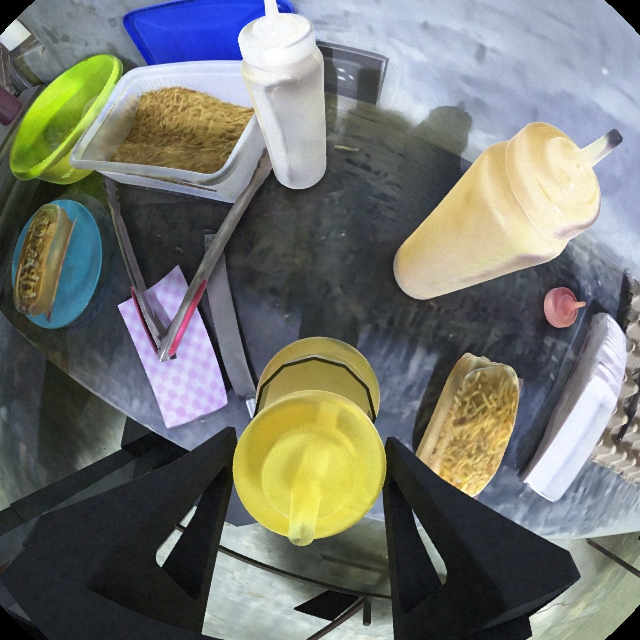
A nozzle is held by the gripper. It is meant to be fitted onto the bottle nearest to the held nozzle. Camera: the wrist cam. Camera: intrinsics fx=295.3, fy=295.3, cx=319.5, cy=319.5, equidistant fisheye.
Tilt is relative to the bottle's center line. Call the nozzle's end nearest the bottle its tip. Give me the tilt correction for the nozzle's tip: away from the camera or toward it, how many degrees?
Toward the camera, 4°

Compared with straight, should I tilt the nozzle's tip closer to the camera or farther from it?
Closer to the camera.

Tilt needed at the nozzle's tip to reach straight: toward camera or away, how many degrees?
Toward, 4°

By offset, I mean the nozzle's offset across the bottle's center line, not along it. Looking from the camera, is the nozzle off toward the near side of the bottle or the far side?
Far side

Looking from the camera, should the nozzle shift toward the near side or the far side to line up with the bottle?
Near side

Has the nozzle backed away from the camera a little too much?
Yes
